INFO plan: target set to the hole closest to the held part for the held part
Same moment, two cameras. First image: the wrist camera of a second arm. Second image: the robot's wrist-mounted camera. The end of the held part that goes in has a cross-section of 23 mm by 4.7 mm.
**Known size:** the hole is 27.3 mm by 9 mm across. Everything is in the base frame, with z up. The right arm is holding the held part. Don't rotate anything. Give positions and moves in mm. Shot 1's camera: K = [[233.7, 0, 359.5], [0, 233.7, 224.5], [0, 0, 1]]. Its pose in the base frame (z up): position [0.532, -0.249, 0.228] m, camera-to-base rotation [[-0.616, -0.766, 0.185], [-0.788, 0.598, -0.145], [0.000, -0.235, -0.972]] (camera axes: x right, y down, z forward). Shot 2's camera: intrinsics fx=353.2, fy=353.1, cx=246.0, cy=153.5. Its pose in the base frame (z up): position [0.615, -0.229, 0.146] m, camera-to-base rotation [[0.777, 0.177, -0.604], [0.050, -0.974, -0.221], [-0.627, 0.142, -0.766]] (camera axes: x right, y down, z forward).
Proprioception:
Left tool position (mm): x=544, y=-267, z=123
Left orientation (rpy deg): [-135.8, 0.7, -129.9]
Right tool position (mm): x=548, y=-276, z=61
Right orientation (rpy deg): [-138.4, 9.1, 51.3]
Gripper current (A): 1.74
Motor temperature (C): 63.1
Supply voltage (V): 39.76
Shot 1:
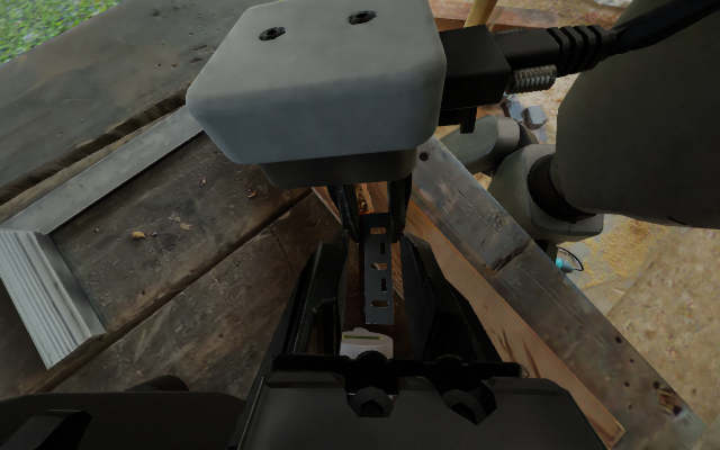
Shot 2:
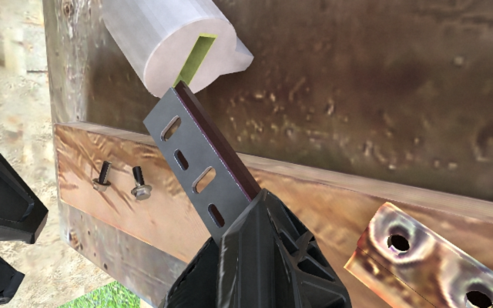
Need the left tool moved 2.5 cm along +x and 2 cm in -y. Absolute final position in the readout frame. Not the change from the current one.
x=569, y=-287, z=123
